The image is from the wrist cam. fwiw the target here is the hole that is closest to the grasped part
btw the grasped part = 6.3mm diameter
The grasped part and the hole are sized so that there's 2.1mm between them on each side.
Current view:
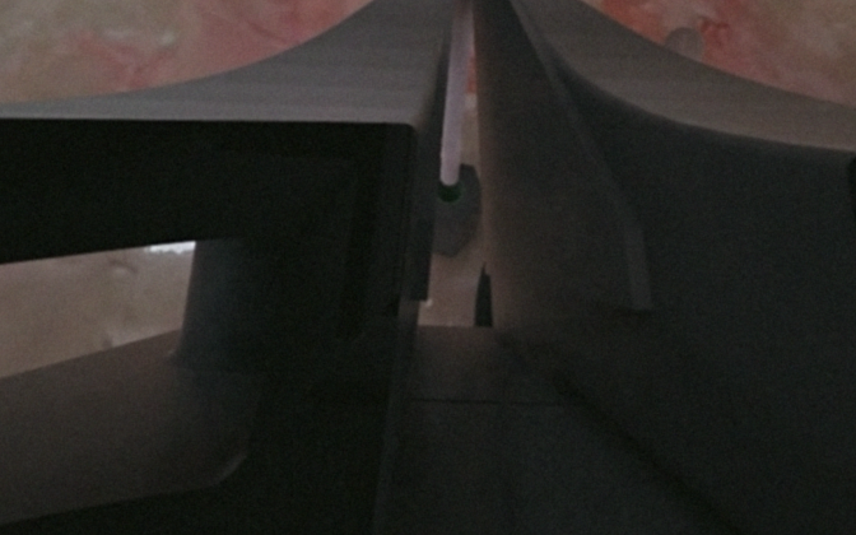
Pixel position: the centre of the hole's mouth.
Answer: (449, 189)
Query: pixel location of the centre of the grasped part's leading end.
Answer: (449, 181)
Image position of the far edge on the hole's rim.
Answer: (450, 177)
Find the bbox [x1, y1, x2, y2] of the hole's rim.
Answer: [435, 177, 462, 202]
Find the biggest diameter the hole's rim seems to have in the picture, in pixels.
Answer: 27 px
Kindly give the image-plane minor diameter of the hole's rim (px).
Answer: 25 px
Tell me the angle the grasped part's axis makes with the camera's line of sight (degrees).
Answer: 35°
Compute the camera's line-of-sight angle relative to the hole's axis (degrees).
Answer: 24°
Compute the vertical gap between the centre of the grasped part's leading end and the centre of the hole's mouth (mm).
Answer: 11.2 mm
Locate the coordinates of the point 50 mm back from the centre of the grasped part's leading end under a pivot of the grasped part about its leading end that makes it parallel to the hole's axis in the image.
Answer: (458, 104)
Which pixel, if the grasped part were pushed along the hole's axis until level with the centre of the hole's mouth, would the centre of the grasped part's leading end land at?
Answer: (447, 193)
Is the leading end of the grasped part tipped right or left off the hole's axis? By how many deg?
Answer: right, 2°
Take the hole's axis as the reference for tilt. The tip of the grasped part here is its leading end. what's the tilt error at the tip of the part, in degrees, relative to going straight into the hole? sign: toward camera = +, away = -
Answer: +10°
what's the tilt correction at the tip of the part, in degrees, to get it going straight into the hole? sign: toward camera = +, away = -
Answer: -10°
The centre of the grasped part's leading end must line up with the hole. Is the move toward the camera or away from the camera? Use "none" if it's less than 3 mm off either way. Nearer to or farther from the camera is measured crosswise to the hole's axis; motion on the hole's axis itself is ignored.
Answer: none
